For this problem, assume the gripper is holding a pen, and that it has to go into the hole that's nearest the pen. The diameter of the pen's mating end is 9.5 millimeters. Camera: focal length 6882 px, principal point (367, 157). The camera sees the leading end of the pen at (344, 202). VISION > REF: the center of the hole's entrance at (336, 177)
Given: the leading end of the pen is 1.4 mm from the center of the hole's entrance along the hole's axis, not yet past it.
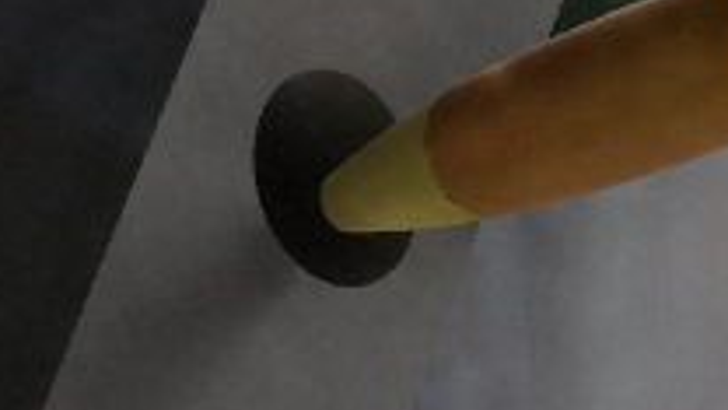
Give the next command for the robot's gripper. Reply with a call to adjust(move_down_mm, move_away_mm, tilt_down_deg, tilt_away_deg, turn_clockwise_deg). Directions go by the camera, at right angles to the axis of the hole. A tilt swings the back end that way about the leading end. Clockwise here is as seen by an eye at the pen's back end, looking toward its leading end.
adjust(-1.7, 1.3, 3, 6, 0)

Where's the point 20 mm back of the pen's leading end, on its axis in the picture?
(523, 134)

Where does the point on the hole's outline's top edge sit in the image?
(305, 70)

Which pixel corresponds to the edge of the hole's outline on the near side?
(259, 200)

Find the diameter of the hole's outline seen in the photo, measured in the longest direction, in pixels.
223

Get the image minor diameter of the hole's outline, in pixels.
158

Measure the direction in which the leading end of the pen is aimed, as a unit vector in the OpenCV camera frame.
[-0.59, 0.22, 0.78]

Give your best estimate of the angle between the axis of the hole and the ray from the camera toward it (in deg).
45

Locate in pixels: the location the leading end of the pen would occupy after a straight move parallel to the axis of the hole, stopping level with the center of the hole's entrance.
(330, 206)
